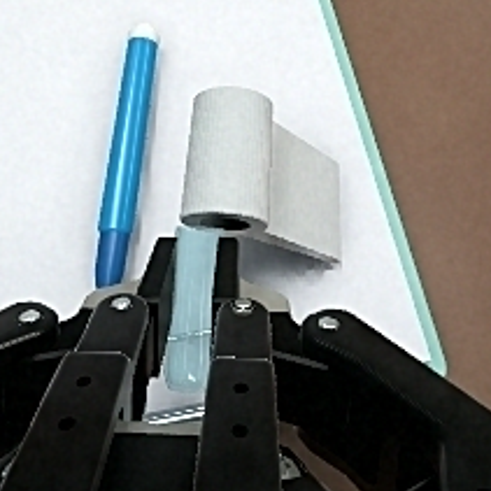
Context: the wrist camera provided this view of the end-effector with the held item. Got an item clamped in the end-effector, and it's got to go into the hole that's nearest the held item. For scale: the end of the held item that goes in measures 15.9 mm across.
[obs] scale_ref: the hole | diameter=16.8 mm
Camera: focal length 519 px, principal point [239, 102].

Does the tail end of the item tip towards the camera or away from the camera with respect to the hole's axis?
away
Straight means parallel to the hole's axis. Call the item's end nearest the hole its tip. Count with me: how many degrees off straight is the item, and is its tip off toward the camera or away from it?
8 degrees, toward the camera.
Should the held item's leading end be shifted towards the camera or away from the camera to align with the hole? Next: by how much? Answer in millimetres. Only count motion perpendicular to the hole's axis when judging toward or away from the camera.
Can't tell exactly from this view: probably between 2.0 mm towards and 11.0 mm away. A closer look or another angle would help.
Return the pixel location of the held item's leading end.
[200, 228]
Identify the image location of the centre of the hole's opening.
[224, 224]
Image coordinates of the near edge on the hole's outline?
[225, 217]
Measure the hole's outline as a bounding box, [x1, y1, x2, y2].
[198, 217, 250, 230]
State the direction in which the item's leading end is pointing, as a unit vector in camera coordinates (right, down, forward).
[0.05, -0.95, 0.32]
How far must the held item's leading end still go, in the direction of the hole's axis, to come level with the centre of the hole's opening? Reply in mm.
2.0 mm
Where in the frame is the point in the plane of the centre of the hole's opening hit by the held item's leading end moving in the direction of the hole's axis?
[201, 222]
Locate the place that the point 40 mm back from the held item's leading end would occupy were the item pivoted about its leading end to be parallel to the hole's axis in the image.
[186, 370]
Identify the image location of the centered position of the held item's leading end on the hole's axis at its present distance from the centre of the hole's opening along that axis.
[223, 230]
